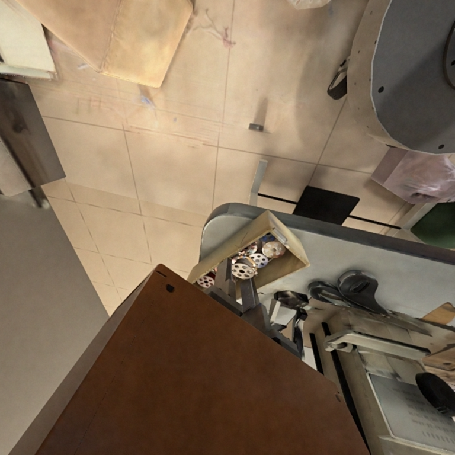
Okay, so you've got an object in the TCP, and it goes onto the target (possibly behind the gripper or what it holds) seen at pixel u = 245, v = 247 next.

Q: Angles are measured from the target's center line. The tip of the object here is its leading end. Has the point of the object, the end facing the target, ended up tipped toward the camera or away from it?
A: Toward the camera
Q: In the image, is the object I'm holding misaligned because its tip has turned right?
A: Yes
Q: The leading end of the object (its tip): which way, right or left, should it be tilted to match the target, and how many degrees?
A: Left, 6°
